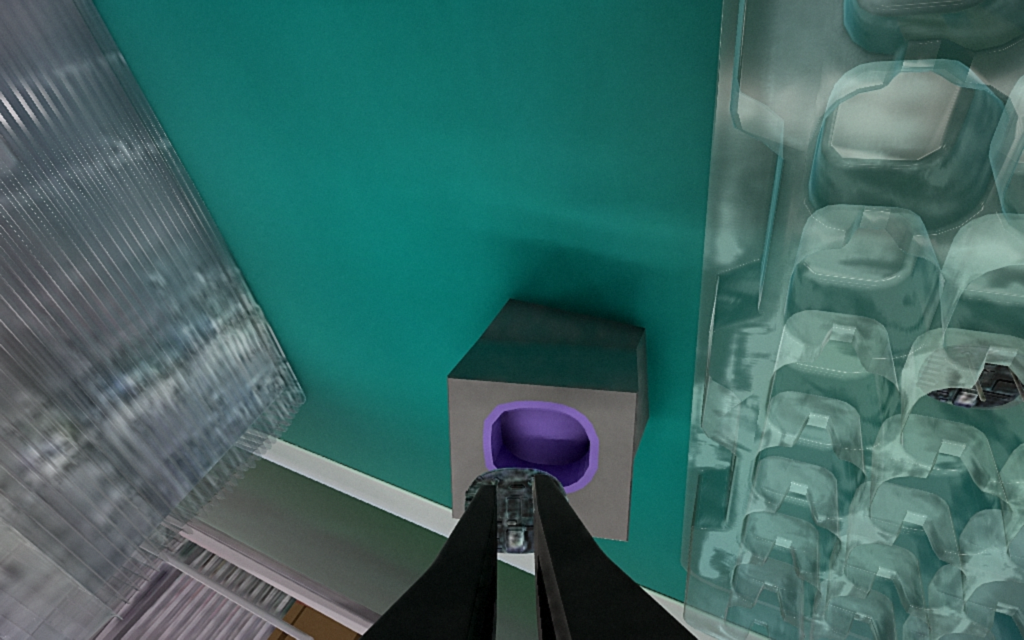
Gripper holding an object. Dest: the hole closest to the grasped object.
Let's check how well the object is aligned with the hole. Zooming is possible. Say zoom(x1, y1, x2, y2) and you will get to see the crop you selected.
zoom(390, 360, 670, 640)
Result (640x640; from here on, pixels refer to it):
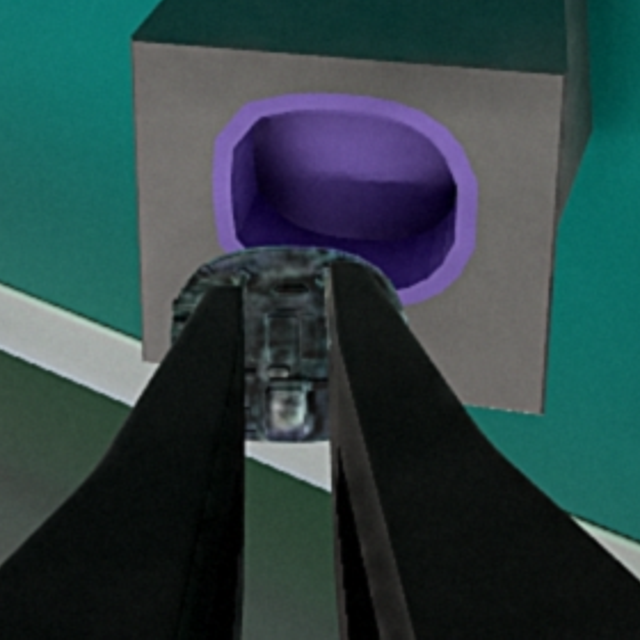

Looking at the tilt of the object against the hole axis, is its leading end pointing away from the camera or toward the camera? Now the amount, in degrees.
away, 12°

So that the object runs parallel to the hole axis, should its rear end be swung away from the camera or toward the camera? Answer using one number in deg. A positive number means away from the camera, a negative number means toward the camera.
12

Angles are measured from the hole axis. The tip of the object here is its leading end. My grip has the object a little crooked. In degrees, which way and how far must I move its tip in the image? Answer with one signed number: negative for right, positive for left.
-9°

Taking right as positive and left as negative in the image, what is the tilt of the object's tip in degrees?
-9°

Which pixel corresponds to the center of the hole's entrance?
(339,202)

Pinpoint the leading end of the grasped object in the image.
(286,343)

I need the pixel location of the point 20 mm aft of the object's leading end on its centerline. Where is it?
(288,455)

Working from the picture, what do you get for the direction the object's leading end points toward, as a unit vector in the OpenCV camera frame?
[0.00, -0.13, 0.99]

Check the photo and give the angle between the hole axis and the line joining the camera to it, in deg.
31°

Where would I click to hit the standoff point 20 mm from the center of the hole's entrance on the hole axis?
(311,294)

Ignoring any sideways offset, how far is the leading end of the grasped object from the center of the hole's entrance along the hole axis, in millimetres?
29.3 mm

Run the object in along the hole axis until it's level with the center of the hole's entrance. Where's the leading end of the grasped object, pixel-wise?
(333,201)

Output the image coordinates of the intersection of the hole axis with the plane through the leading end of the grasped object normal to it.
(295,345)
